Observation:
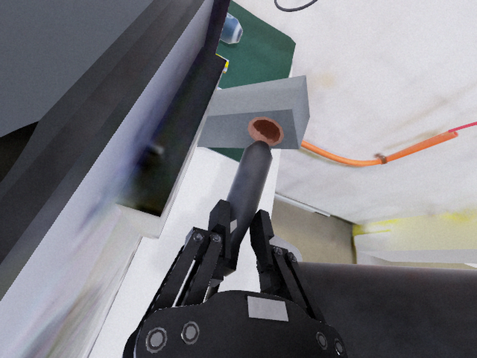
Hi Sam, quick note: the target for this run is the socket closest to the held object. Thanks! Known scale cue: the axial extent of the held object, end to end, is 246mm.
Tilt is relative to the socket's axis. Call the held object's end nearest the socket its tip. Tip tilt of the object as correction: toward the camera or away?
As correction, the tip should be tilted 3.9° away from the camera.
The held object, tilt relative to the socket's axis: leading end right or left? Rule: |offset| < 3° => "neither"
Left
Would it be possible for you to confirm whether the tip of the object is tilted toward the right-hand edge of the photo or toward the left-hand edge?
It is tilted toward the left-hand edge.
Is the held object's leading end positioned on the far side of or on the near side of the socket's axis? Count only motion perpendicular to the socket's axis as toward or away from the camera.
Far side
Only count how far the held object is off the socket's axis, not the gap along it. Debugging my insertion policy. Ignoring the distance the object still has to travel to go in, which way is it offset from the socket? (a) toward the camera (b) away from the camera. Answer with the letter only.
b
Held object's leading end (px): [261, 146]
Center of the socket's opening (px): [265, 132]
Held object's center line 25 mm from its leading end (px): [252, 171]
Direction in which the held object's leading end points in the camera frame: [0.31, -0.85, 0.42]
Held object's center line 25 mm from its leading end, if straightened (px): [250, 169]
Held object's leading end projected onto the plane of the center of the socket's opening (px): [263, 140]
